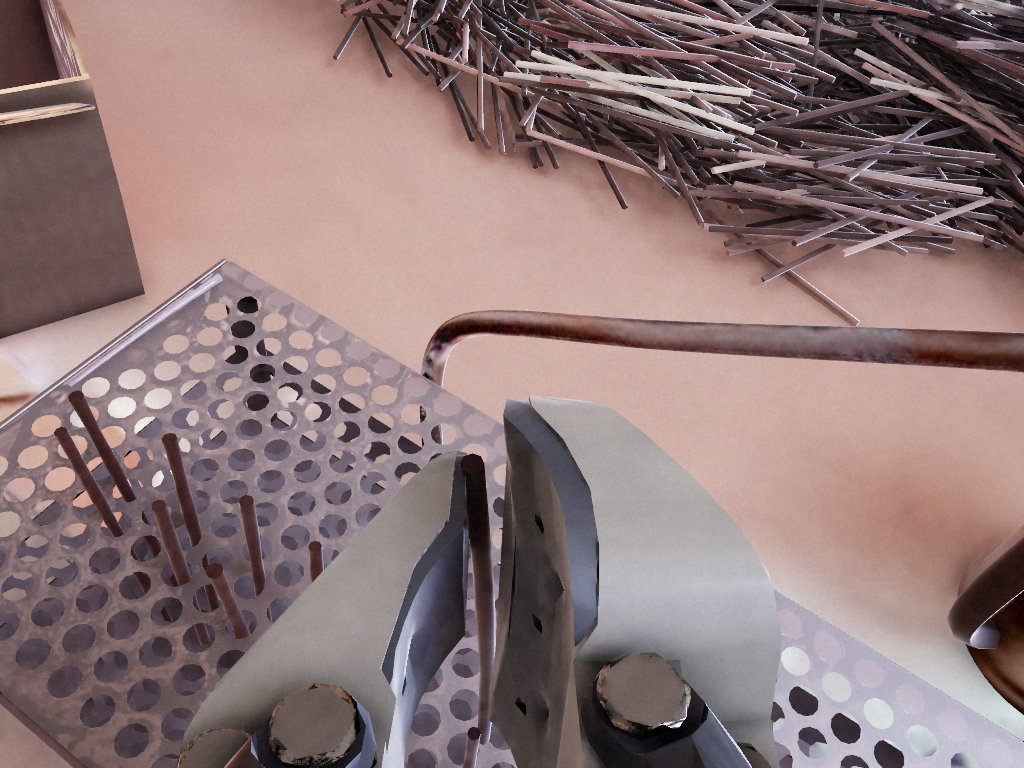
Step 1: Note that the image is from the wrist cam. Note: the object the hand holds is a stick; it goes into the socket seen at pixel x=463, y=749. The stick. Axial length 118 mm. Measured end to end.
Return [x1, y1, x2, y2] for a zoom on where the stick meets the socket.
[410, 648, 530, 768]
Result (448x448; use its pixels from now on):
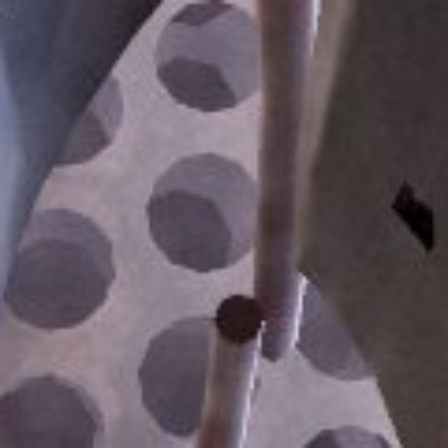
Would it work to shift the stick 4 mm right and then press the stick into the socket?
Not yet. That move goes the wrong way. Swing the stick's upper end 5° right, pivoting on its leading end. Shift the stick 4 mm left. Then slide it straight in.
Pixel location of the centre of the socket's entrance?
[199, 377]
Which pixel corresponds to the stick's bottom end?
[273, 338]
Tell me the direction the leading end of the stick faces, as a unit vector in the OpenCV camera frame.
[-0.01, 0.61, 0.79]
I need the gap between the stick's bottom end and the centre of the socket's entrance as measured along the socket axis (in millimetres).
15
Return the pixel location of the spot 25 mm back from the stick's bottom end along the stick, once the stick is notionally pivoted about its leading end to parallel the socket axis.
[308, 204]
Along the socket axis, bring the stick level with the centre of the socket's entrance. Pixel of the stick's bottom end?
[256, 406]
